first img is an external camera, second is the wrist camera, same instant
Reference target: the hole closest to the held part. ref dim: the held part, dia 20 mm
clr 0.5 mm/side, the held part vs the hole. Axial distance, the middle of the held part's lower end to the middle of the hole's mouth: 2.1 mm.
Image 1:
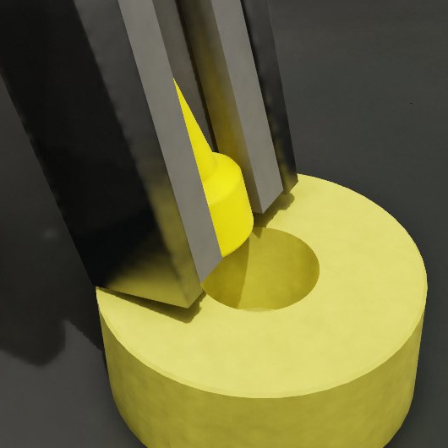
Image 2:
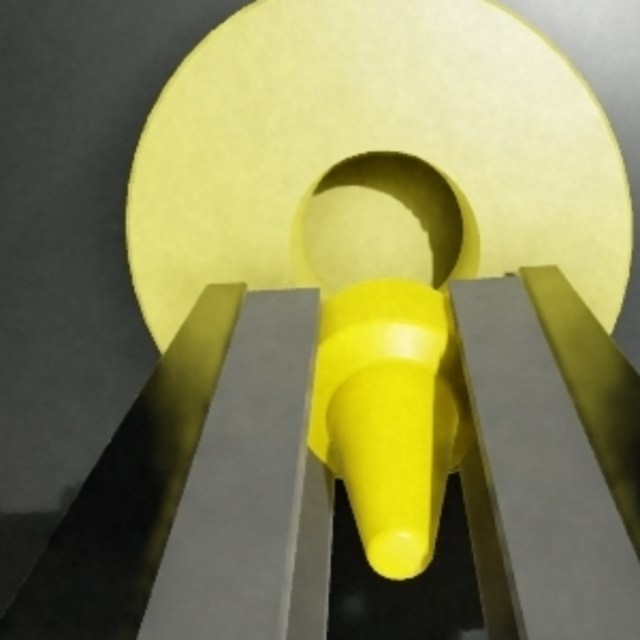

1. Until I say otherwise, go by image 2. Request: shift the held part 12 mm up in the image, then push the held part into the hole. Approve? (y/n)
No. Swing the held part's tail end 13.0° up in the image, pivoting on its leading end. Then make that move, and guide it straight in.
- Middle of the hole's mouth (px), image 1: (256, 267)
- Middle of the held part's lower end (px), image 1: (198, 234)
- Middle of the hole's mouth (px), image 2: (385, 250)
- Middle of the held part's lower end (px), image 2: (389, 359)
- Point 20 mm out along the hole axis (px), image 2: (387, 278)
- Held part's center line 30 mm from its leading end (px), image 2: (398, 526)
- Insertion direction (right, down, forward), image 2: [-0.08, -0.30, 0.95]
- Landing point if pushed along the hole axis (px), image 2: (389, 354)
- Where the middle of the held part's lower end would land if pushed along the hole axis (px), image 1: (199, 243)
